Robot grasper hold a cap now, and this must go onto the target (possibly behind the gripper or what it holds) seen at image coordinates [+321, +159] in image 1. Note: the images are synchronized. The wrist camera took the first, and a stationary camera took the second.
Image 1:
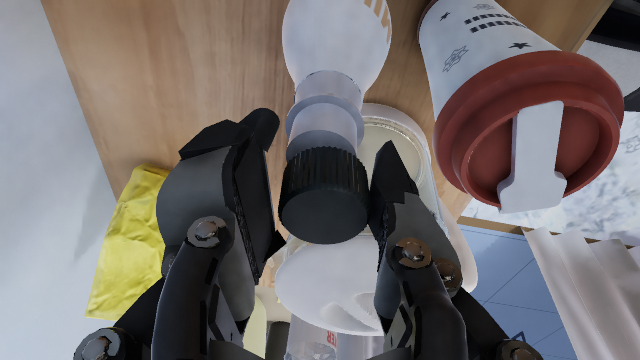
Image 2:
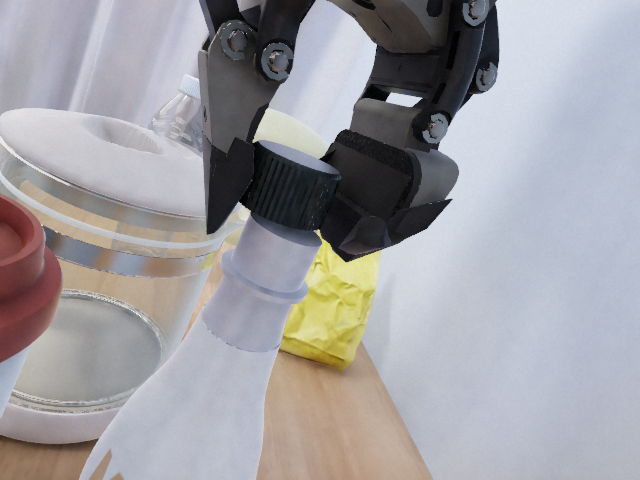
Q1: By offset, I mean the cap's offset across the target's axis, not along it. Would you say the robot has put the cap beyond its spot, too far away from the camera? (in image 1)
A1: Yes

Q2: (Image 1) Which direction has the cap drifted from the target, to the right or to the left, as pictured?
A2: It has drifted to the right.

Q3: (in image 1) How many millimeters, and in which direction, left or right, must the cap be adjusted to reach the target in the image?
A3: 2 mm, left

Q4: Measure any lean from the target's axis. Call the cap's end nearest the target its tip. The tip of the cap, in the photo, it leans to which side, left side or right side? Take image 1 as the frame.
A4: left

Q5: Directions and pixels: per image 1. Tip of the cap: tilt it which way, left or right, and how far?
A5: 3° to the right

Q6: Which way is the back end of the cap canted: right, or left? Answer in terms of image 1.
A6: It's canted right.
